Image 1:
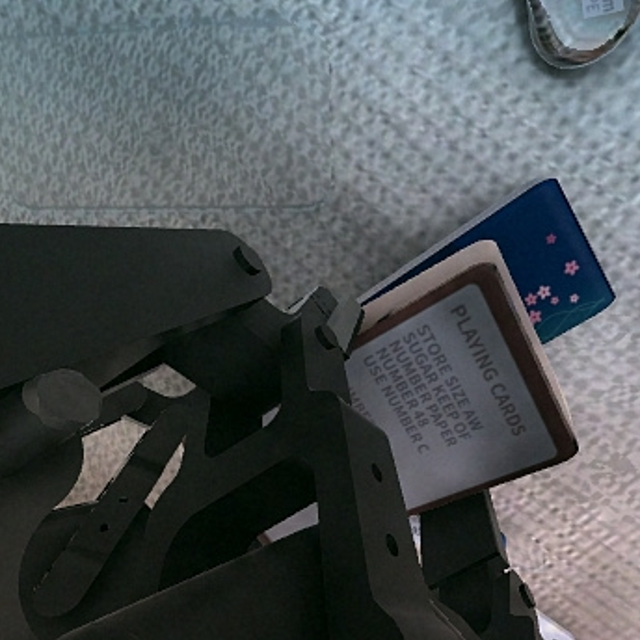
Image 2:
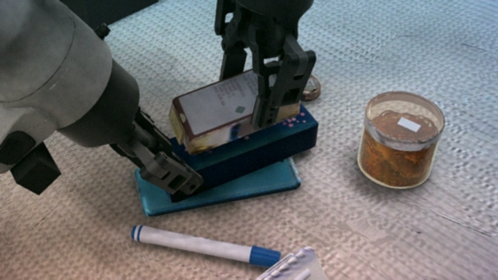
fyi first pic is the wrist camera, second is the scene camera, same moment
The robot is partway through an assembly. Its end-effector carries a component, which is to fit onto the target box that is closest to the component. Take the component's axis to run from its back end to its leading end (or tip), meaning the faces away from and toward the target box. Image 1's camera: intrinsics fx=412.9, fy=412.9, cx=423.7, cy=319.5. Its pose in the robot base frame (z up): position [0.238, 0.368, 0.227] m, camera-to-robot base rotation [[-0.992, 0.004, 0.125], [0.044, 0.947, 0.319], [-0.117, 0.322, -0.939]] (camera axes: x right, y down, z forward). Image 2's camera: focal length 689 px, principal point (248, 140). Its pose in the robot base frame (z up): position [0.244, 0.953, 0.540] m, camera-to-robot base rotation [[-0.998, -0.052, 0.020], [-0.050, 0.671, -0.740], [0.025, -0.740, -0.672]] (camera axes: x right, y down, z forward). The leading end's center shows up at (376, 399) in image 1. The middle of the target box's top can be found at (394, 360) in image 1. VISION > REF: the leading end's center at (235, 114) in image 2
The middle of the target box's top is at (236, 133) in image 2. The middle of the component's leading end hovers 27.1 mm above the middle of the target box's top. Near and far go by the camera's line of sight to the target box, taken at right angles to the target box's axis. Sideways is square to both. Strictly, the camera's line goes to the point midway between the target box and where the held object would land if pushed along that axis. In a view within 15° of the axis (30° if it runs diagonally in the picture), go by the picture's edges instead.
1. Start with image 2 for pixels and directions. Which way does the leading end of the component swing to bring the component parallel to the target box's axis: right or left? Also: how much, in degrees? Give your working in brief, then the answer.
Leading end at (235, 114)
20 mm back along its center line: (235, 99)
If it were straight, that would be at (236, 98)
The difference has a component of 1.0 px left
At about 1.04 px/mm, that's 1.0 / 1.04 = 1.0 mm
Its back end leans asin(1.0 / 20) = 3° that way, so its leading end points right
So: Left, 3 degrees
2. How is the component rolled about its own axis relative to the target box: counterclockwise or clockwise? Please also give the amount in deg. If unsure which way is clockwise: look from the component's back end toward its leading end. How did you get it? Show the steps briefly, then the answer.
Across its leading end, its midline runs from (178, 135) to (289, 94)
Matched to the target box, that would run from (180, 137) to (288, 92)
So it's rolled about 3° clockwise
So: Clockwise, 3 degrees
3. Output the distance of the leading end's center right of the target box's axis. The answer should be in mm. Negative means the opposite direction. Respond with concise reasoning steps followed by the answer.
Leading end at (235, 114), target box at (236, 133)
Gap along the axis ≈ 27.1 mm
Pushed straight on, it lands at (235, 135)
Its miss has a component of 1.2 px left
Scale that way ≈ 0.99 px/mm
Offset = 1.2 / 0.99 = 1.2 mm
So: -1.2
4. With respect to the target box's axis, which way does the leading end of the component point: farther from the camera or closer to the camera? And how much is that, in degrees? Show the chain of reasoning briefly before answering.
If it were straight, the component would be seen about 50° from end-on
It's seen about 45° from end-on
Its back end leans 50 - 45 = 5° closer to the camera, so its leading end points farther from the camera
So: Farther, 5 degrees
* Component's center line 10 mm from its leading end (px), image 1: (368, 417)
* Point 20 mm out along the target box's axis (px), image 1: (383, 383)
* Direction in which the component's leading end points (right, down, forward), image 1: [0.16, -0.41, 0.90]
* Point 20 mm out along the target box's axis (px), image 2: (237, 118)
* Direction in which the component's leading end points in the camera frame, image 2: [0.02, 0.68, 0.74]
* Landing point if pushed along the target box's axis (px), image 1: (392, 365)
